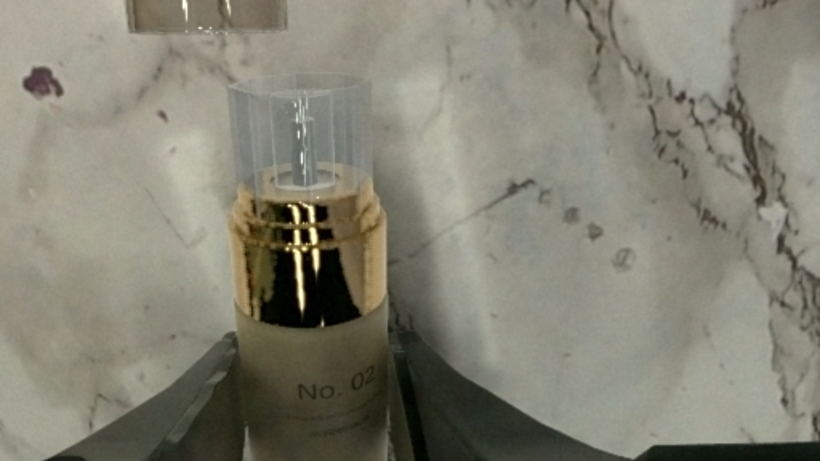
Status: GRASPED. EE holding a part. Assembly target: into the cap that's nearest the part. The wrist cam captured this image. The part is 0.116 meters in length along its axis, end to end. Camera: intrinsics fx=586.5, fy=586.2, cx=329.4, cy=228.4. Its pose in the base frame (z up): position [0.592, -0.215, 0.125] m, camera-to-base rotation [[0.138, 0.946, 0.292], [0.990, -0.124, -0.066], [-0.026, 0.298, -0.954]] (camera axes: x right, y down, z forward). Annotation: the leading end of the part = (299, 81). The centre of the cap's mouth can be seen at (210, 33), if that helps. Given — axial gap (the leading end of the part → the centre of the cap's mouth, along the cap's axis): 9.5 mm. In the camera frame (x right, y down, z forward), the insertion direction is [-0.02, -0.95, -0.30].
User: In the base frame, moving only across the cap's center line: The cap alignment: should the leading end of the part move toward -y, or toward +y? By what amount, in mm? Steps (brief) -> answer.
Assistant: Move to the right ≈ -17.5 mm, along [0.12, 0.98, -0.15]
Move away from the viewer ≈ 16.4 mm, along [-0.02, -0.15, -0.99]
y: -17.5 × 0.98 + 16.4 × -0.15 = -19.6 mm
Answer: -y, 19.6 mm
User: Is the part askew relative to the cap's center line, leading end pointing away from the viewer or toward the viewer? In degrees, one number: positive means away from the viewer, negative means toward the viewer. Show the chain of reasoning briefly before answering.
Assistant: If it were straight, the part would be seen about 93° from end-on
It's seen about 98° from end-on
Its back end leans 98 - 93 = 5° away from the viewer, so its leading end points toward the viewer
Answer: -5
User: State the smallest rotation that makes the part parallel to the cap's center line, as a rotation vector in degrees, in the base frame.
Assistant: [-1, -5, -1]
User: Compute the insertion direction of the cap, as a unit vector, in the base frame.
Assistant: [-0.99, 0.12, 0.00]
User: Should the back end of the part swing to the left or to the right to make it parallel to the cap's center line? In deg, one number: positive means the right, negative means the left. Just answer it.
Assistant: -2
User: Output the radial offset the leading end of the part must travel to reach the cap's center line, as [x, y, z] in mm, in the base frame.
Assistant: [-2.4, -19.6, -13.6]
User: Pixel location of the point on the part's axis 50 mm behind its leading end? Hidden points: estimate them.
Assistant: (311, 307)
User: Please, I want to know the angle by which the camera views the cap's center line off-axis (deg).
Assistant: 89°
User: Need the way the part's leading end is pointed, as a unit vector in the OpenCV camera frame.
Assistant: [-0.03, -0.92, -0.38]
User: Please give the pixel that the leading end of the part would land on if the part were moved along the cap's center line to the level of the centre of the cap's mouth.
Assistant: (298, 29)
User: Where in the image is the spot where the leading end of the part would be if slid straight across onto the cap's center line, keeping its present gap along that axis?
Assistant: (213, 79)
